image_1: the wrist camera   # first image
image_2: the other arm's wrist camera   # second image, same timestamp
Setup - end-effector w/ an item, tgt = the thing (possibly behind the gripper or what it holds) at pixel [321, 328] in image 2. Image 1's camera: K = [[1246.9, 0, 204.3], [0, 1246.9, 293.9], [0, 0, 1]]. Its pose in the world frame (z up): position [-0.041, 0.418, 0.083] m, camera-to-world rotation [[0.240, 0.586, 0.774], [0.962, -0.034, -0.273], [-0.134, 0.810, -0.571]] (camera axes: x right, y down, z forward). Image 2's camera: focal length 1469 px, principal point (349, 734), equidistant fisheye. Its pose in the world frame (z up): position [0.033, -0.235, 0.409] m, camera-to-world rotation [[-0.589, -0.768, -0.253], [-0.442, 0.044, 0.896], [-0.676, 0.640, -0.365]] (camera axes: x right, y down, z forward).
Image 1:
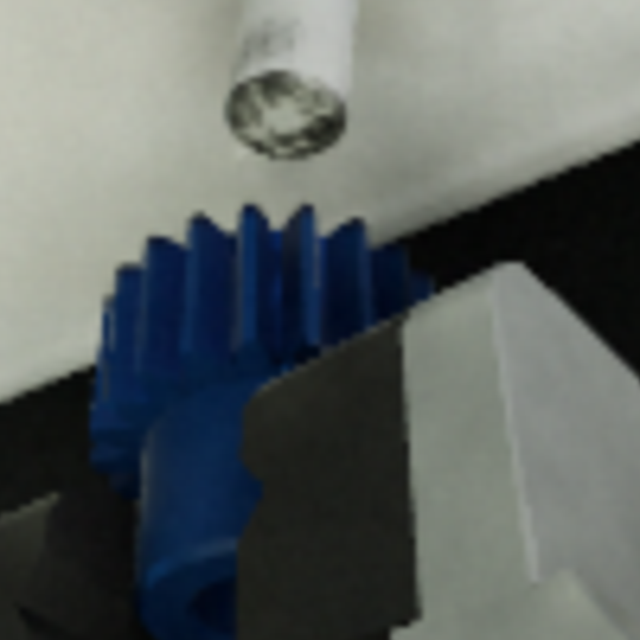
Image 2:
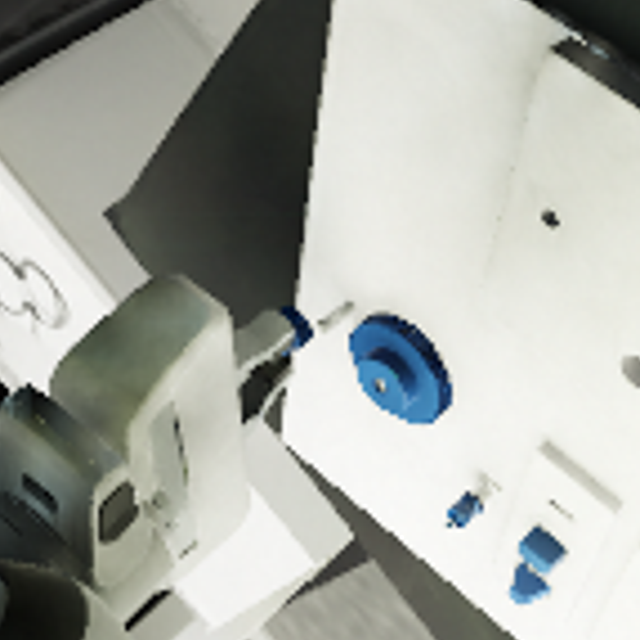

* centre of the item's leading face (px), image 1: (270, 322)
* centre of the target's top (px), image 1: (284, 121)
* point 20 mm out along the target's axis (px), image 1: (248, 393)
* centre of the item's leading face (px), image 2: (299, 321)
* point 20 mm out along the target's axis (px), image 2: (293, 349)
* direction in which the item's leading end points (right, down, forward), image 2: [0.68, -0.70, 0.23]
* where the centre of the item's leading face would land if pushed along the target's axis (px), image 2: (312, 312)
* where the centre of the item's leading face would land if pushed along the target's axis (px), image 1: (284, 215)
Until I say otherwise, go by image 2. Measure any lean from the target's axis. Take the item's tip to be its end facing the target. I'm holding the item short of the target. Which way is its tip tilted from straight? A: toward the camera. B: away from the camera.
A
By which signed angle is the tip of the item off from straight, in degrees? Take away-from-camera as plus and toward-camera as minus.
-7°
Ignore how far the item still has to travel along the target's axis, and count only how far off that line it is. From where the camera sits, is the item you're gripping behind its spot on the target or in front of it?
In front
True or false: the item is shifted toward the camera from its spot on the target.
True
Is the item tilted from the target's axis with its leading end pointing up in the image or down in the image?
up
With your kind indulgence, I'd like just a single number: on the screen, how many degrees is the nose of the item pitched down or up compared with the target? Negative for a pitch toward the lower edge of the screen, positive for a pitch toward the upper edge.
+5°
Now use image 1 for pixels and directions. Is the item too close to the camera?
No.
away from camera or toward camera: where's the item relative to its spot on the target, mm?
away from camera, 9.3 mm
